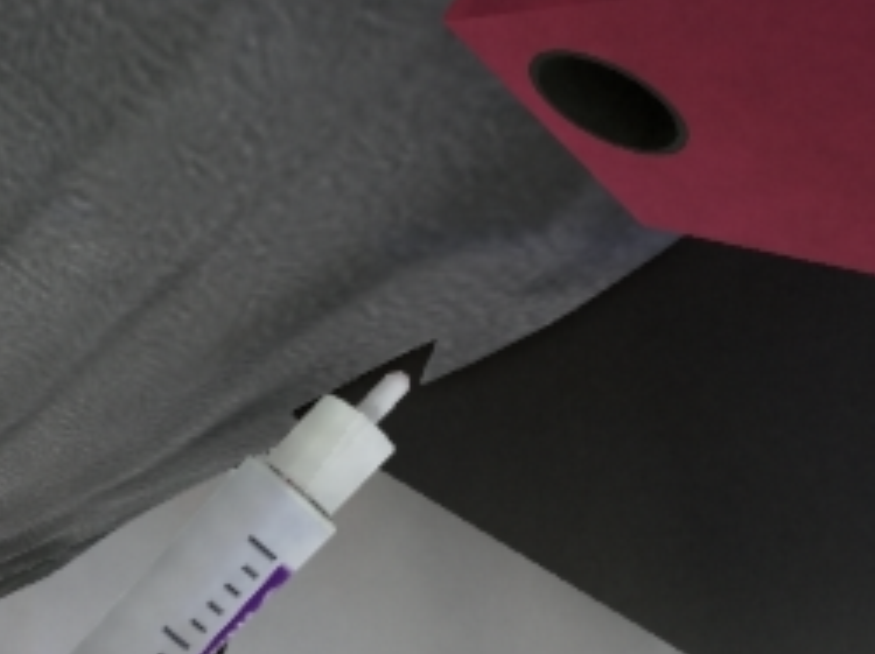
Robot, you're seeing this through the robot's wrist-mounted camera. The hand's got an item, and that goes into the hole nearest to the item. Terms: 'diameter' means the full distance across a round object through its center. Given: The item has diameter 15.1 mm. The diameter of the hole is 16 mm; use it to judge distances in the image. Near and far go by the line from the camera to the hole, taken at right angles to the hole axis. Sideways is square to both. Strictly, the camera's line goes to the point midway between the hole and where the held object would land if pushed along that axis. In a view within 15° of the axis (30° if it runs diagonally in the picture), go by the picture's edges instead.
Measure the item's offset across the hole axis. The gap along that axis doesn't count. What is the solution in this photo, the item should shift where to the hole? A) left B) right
A
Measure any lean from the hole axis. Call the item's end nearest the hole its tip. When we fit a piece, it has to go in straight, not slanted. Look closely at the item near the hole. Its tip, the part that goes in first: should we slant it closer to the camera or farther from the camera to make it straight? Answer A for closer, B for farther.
A
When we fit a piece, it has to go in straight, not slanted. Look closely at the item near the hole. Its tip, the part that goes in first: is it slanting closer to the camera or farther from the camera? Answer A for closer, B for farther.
B
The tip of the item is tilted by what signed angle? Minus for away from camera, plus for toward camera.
-13.6°
